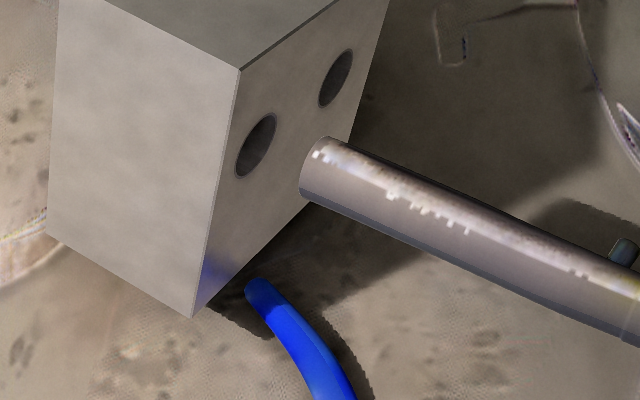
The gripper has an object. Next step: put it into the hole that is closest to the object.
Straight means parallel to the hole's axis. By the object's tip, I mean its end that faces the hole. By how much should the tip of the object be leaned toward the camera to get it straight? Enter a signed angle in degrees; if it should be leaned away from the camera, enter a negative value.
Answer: 3°
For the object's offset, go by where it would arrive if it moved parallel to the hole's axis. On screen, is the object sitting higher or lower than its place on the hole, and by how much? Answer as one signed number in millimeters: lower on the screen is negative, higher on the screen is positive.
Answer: +2.5 mm
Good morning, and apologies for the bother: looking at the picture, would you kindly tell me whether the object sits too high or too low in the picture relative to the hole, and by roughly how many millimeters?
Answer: Too high, by 2.5 mm
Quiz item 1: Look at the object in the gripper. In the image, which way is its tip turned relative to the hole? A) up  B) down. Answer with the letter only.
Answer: B
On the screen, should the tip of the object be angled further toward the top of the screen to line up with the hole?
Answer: Yes
